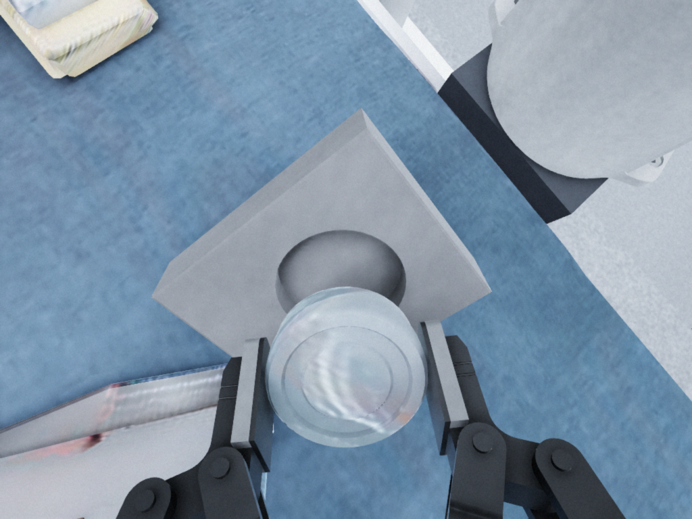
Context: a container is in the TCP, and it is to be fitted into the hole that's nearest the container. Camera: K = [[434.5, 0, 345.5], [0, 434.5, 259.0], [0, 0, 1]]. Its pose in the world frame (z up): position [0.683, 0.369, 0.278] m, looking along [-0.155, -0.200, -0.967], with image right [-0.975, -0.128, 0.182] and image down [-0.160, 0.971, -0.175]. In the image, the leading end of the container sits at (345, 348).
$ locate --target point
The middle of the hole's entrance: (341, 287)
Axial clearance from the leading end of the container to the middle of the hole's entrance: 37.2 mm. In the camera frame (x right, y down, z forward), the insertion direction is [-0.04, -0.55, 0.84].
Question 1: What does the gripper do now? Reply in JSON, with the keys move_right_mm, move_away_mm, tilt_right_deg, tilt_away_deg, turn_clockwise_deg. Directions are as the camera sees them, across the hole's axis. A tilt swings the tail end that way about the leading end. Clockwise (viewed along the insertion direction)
{"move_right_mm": -0.3, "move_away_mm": -0.5, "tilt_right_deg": 0, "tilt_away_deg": 14, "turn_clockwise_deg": 0}
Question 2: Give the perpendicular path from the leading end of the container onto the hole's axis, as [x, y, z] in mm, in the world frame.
[0.4, -0.3, 0.3]
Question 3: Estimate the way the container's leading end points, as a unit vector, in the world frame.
[-0.07, -0.51, -0.86]
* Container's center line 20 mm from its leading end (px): (346, 381)
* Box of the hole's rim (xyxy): [275, 229, 405, 335]
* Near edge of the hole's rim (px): (337, 229)
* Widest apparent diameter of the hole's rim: 131 px
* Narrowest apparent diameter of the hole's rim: 105 px
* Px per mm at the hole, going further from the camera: 1.8
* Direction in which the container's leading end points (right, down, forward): [-0.03, -0.33, 0.94]
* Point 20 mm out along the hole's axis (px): (342, 317)
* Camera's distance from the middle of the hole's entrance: 19.1 cm
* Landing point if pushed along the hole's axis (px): (341, 287)
